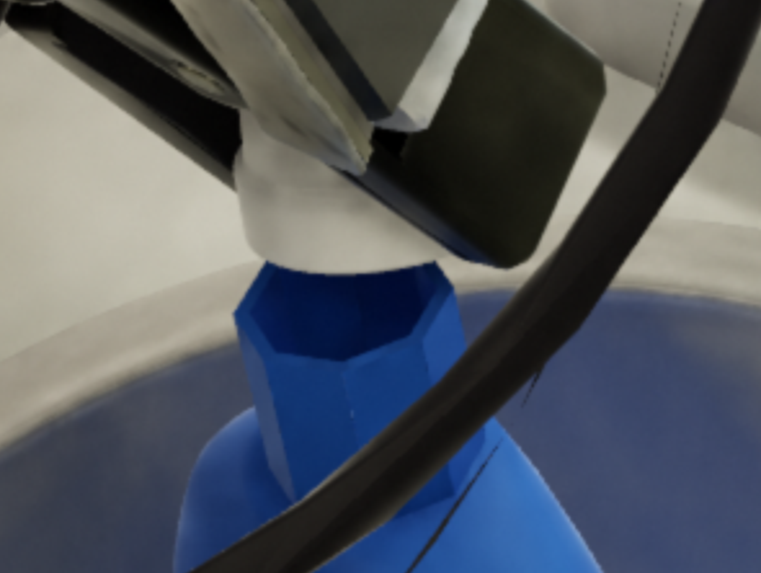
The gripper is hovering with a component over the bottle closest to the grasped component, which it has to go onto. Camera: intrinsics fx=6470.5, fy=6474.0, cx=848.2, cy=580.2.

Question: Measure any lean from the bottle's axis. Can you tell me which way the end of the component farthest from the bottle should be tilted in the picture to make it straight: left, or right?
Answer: Left

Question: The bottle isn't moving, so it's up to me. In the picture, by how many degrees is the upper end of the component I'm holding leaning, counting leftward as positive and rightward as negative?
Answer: -4°

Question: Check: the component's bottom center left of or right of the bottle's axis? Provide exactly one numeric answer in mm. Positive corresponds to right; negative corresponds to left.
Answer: 5

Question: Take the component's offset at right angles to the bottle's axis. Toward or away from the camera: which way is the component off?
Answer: Away from the camera

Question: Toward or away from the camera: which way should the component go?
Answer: Toward the camera

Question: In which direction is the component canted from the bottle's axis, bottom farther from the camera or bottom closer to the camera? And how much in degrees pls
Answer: closer, 15°
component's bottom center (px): (382, 218)
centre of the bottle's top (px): (343, 300)
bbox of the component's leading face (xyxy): [244, 162, 520, 276]
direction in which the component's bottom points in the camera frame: [0.11, 0.89, 0.44]
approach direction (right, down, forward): [0.13, 0.73, 0.67]
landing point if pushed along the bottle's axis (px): (390, 250)
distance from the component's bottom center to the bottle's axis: 8 mm
